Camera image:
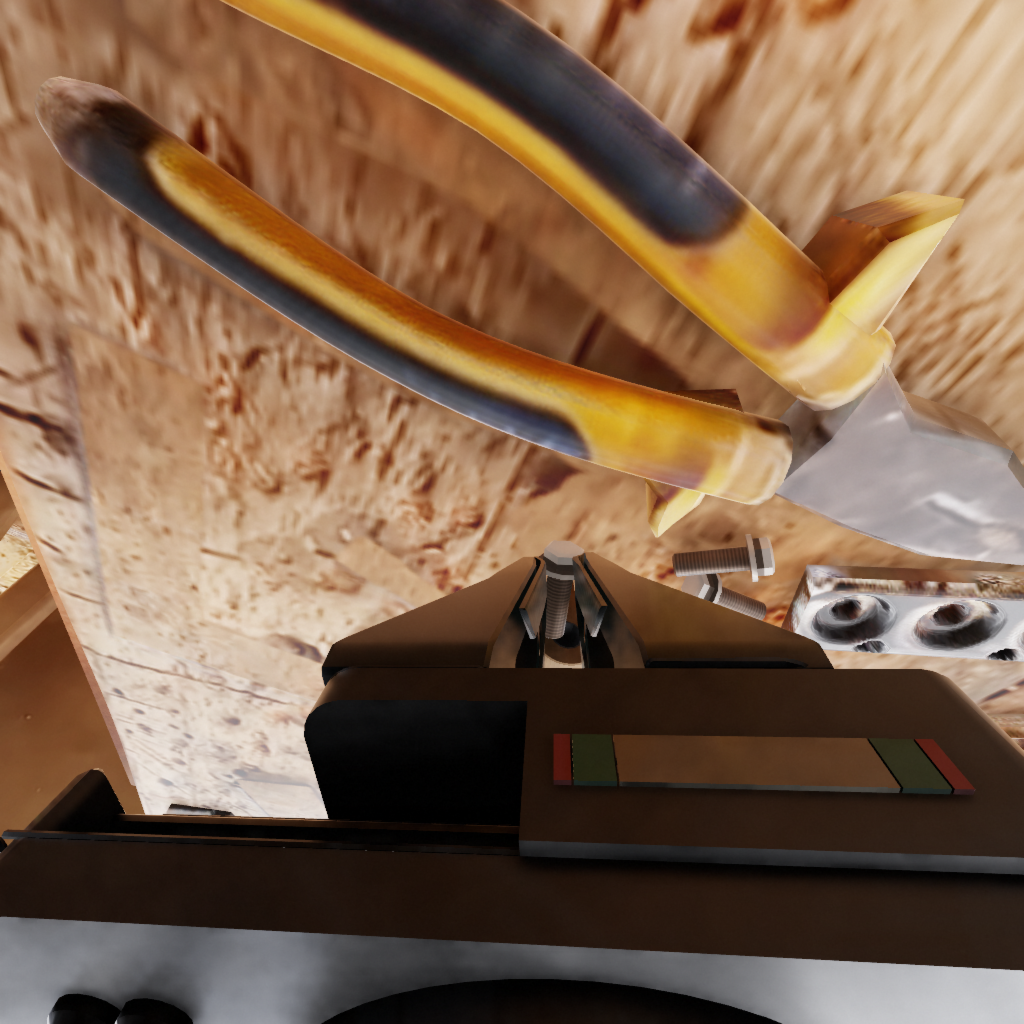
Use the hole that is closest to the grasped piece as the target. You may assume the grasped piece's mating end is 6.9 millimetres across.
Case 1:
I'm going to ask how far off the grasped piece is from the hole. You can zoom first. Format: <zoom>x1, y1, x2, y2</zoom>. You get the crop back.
<zoom>450, 530, 630, 710</zoom>
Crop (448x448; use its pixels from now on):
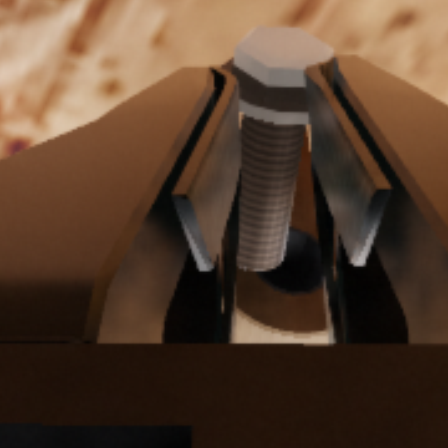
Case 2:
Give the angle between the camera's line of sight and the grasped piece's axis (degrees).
56
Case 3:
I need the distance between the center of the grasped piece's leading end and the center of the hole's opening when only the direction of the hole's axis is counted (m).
0.0029
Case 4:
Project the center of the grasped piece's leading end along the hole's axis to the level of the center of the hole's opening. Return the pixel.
(248, 271)
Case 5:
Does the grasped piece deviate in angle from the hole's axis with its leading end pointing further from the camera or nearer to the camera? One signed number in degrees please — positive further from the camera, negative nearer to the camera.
-18
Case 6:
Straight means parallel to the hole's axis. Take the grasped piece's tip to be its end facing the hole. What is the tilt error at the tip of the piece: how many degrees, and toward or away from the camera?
18° toward the camera
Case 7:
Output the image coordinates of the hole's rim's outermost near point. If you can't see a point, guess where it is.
(284, 290)
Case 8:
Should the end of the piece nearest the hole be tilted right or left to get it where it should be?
left
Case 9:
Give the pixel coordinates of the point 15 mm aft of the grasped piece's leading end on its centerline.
(270, 138)
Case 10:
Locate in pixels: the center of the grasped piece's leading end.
(252, 256)
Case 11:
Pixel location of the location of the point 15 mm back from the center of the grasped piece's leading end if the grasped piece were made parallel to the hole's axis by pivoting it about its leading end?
(274, 169)
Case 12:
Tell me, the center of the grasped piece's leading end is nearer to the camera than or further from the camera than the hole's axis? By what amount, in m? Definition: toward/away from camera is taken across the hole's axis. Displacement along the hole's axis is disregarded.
0.0032 m nearer
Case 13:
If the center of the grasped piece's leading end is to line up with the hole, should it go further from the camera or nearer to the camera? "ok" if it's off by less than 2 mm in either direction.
Further
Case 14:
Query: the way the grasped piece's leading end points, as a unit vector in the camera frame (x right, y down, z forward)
[-0.10, 0.92, 0.37]
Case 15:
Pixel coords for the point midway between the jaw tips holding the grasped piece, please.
(279, 130)
